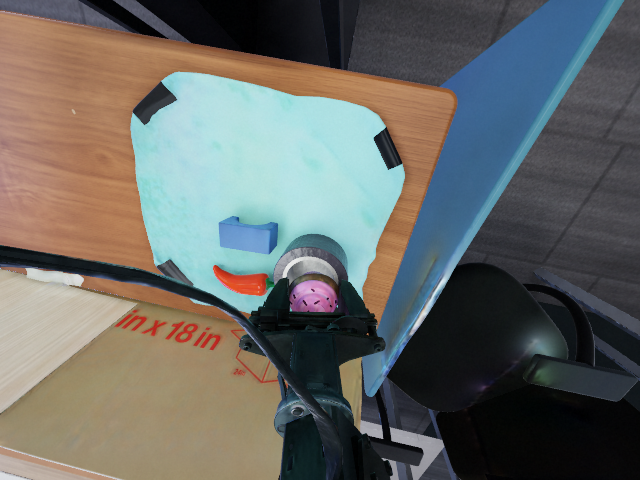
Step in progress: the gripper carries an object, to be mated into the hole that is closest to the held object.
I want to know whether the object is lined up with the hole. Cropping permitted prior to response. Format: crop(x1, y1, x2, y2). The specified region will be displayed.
crop(260, 220, 370, 330)
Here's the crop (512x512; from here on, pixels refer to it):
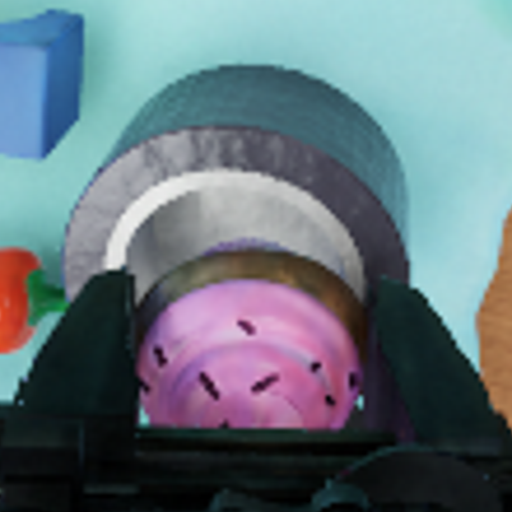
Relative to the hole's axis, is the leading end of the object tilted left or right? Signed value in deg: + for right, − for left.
-9
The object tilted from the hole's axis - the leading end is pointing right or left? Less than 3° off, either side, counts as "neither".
Left
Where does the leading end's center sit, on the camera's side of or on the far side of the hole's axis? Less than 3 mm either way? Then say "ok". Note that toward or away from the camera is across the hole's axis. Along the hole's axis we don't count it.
ok
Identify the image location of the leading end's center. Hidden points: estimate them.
[247, 292]
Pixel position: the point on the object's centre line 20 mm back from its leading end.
[248, 346]
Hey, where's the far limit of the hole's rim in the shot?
[209, 376]
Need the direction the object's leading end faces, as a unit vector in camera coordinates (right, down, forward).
[-0.04, -0.37, 0.93]
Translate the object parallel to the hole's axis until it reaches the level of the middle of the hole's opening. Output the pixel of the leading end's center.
[248, 286]
